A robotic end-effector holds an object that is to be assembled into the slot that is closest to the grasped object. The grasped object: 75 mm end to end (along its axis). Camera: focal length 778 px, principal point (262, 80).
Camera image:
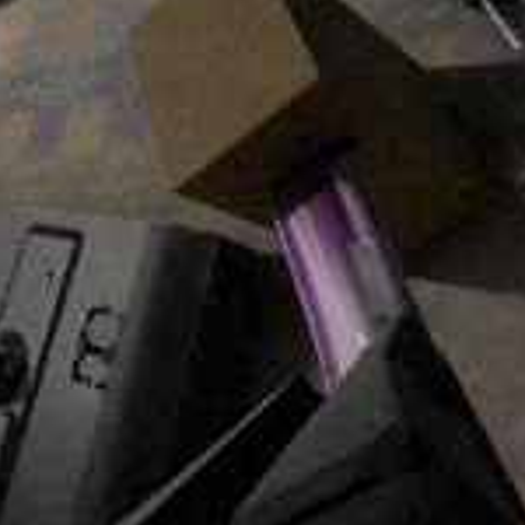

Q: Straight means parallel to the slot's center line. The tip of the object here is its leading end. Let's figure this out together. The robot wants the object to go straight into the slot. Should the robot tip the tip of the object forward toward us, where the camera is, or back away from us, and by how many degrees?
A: Forward toward us, 3 degrees.
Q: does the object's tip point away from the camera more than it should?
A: yes
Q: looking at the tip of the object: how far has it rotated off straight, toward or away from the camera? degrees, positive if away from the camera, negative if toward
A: +3°
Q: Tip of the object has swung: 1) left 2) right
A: 2
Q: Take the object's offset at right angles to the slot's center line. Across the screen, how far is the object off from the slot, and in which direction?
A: 2 mm to the left
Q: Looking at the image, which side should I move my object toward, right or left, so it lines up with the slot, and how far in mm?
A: Right, 2 mm
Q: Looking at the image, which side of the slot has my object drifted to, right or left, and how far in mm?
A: Left, 2 mm
